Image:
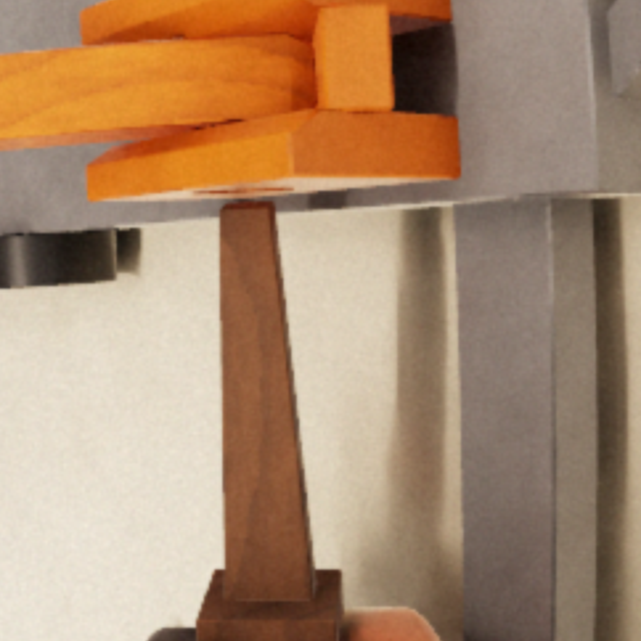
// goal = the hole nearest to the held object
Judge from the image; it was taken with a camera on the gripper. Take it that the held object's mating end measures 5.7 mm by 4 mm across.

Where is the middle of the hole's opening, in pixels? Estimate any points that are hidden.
(242, 189)
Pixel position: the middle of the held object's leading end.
(246, 204)
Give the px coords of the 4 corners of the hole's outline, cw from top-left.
(194, 191), (288, 185), (288, 187), (197, 194)
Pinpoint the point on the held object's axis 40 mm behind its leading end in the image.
(271, 593)
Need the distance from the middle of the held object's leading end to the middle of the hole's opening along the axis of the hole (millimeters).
1.5 mm
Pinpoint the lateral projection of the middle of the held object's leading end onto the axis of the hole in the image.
(243, 205)
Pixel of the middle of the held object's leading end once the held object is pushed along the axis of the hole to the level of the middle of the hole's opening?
(245, 188)
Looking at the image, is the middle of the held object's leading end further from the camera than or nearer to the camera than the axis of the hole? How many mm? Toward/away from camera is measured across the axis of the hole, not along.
Can't tell exactly from this view: probably between 6.0 mm nearer and 17.0 mm further. I'd look again from closer, or from another side.
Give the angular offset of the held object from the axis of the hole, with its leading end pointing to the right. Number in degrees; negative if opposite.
0
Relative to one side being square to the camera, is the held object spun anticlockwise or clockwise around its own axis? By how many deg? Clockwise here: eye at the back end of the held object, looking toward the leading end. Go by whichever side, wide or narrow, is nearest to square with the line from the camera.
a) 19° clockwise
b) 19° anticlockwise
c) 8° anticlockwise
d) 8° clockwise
c
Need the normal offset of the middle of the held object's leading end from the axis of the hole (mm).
2.7 mm
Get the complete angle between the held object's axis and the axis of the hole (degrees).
9°
